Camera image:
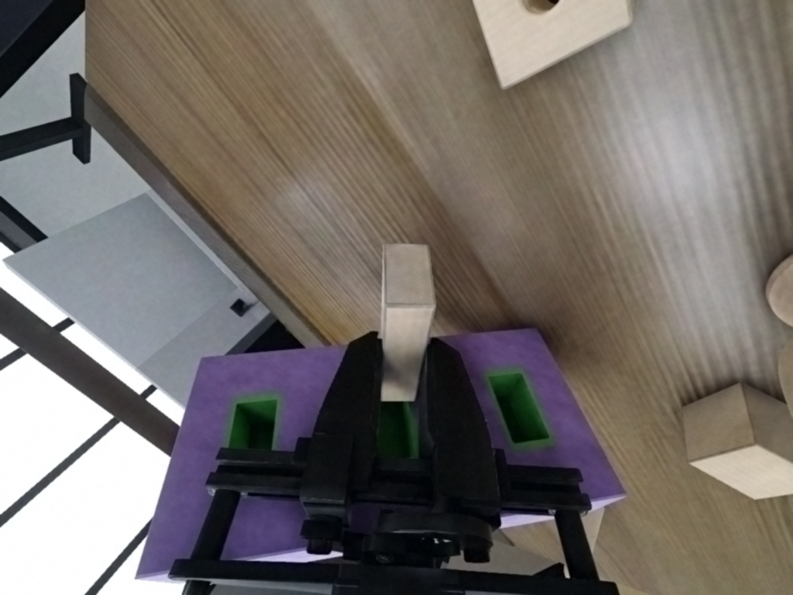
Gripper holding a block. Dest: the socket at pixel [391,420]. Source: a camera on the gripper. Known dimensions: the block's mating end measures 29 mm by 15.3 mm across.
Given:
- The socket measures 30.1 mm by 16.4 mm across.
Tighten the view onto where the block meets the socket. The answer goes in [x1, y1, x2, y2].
[280, 180, 580, 480]
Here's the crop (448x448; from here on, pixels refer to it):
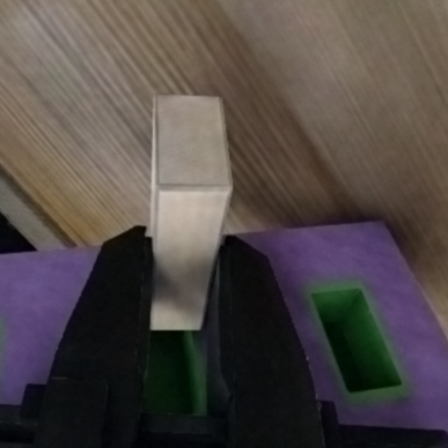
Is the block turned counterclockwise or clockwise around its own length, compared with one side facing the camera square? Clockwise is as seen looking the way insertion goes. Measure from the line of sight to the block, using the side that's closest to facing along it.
counterclockwise
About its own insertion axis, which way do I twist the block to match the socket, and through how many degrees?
Counterclockwise, through 7 degrees.
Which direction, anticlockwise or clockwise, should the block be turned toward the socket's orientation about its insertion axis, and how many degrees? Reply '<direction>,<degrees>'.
anticlockwise,7
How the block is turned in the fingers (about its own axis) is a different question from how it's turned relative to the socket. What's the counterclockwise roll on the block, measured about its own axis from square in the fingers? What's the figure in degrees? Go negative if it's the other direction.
+4
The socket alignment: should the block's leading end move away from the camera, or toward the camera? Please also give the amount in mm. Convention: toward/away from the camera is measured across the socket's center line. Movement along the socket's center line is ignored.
toward, 21 mm
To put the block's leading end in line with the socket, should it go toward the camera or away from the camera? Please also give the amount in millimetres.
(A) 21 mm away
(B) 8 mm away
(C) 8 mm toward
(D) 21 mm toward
D
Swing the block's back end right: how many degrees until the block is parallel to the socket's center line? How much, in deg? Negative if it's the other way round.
0
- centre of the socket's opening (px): (166, 359)
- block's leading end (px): (174, 285)
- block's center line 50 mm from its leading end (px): (187, 172)
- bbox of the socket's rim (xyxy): [132, 306, 205, 421]
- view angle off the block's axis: 30°
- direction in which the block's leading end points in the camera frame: [-0.06, 0.68, 0.73]
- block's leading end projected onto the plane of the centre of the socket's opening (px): (173, 291)
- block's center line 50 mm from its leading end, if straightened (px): (186, 171)
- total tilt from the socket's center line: 0°
